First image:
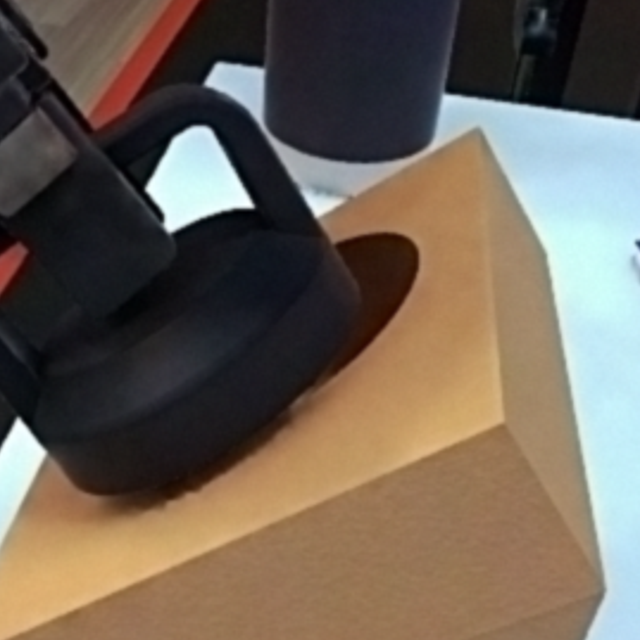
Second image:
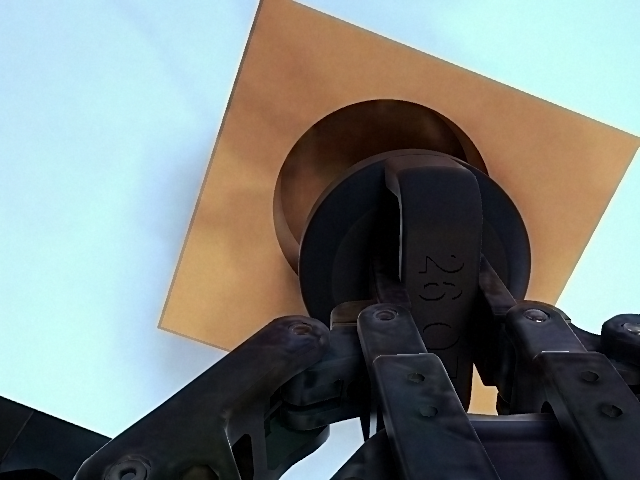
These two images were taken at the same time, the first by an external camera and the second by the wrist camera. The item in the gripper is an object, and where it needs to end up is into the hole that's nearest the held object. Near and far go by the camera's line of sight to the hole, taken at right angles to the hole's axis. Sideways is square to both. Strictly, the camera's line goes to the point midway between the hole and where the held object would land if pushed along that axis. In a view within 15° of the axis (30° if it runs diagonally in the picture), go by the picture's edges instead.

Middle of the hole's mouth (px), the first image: [270, 338]
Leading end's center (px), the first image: [208, 376]
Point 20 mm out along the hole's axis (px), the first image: [220, 268]
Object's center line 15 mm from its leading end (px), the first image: [170, 322]
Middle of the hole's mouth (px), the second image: [382, 211]
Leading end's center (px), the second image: [407, 258]
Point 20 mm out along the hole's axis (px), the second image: [387, 227]
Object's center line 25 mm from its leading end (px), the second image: [420, 281]
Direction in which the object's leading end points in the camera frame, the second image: [0.00, -0.25, 0.97]
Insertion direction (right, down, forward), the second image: [0.02, -0.29, 0.96]
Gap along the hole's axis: 4 mm
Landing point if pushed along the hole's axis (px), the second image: [406, 254]
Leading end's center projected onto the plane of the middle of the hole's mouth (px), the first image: [220, 392]

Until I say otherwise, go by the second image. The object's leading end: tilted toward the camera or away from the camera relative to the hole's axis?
Away

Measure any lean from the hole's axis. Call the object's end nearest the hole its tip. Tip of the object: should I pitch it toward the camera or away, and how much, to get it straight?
Toward, 1.7°

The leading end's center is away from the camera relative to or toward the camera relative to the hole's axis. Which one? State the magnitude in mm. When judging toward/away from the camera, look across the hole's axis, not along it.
18 mm away

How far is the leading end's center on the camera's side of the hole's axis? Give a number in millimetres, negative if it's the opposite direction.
-18

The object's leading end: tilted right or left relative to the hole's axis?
Left

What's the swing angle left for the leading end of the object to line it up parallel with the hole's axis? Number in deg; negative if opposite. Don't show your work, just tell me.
-1.9

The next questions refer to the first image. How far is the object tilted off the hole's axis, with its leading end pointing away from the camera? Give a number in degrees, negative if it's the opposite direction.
1.3
